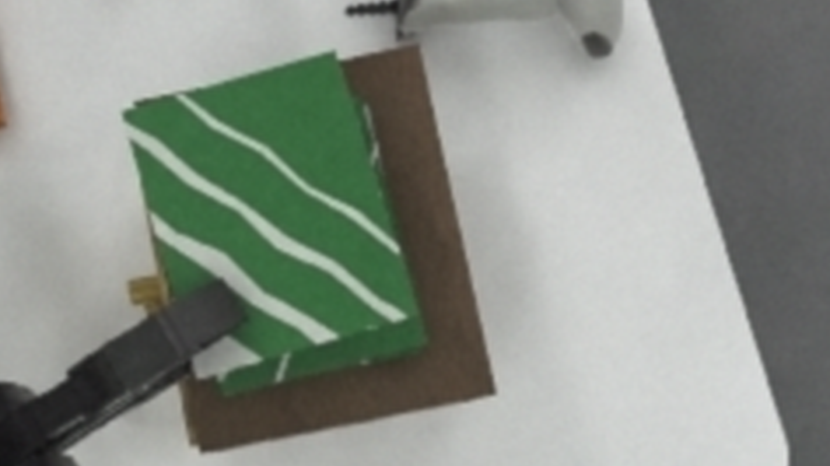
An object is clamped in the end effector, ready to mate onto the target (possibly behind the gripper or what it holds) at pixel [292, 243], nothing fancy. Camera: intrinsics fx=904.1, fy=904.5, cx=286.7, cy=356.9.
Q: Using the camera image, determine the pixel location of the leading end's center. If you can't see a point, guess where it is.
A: (267, 213)
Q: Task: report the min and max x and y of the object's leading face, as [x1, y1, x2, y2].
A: [123, 55, 417, 379]
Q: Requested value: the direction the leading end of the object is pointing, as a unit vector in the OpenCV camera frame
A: [0.01, 0.12, 0.99]
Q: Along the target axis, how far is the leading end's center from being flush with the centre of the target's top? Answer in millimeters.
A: Hard to tell when looking along the axis: probably 24 to 77 mm. A side view would help.
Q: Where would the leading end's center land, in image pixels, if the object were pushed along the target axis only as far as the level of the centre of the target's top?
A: (270, 230)
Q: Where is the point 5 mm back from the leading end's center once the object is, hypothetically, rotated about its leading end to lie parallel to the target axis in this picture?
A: (267, 211)
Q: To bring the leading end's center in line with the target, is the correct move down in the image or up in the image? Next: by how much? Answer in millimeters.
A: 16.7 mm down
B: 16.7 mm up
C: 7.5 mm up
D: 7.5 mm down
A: D
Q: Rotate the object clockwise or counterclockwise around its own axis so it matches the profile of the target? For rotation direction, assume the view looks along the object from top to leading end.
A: Clockwise
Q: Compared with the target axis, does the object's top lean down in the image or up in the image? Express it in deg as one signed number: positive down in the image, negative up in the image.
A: -1
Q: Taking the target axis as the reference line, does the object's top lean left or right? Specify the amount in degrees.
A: Right, 1 deg
